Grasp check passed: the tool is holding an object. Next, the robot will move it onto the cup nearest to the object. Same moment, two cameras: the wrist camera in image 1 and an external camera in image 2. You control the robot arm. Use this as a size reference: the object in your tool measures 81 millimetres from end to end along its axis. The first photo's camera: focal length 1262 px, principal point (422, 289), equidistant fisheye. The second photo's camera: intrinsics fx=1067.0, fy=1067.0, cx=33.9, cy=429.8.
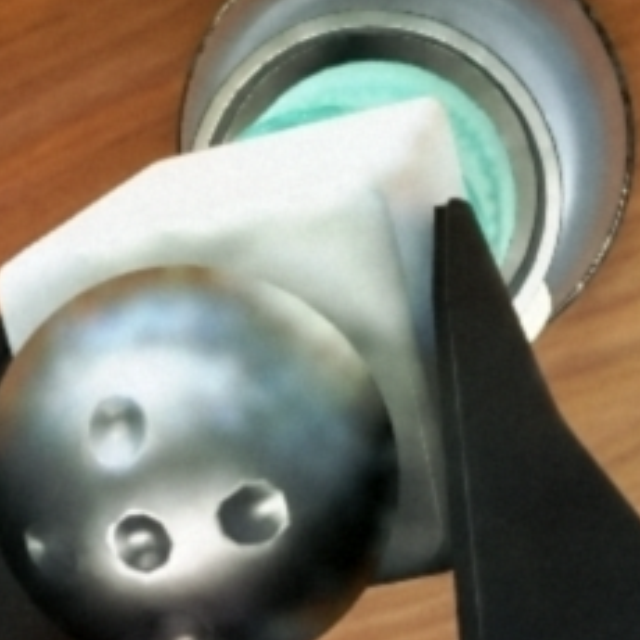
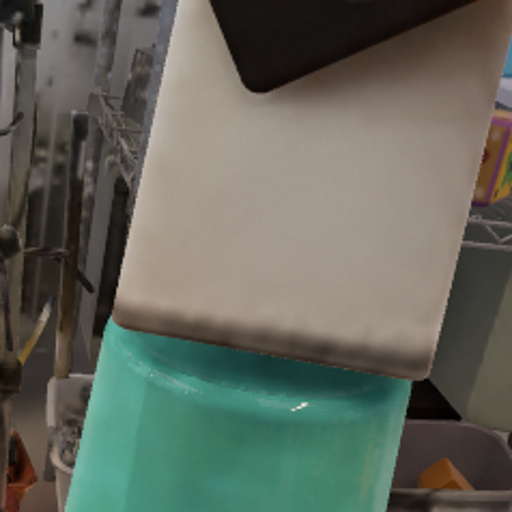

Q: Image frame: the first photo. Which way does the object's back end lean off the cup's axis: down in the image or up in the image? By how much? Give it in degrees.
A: down, 0.8°
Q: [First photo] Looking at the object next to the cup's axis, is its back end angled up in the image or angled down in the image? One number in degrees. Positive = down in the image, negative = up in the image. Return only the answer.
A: 0.8
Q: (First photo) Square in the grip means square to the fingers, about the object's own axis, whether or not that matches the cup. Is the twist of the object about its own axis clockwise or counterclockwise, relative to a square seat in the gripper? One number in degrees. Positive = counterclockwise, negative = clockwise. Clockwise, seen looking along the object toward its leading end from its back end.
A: 6.6
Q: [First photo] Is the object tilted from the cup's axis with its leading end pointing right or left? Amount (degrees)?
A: right, 0.9°
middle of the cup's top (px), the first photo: (330, 267)
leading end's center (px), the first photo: (328, 274)
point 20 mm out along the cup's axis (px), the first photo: (308, 298)
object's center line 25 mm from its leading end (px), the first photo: (295, 321)
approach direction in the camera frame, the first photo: [0.04, -0.18, 0.98]
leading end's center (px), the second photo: (267, 301)
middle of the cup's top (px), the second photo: (258, 337)
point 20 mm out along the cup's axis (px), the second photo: (292, 179)
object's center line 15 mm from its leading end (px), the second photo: (294, 182)
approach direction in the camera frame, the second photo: [-0.10, 0.88, 0.46]
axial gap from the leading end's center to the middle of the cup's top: 4.7 mm
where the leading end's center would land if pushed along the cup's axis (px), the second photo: (260, 337)
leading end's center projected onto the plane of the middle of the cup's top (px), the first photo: (333, 268)
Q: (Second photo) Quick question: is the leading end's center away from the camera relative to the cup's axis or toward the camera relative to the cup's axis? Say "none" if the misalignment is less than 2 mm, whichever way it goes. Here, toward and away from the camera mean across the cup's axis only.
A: none
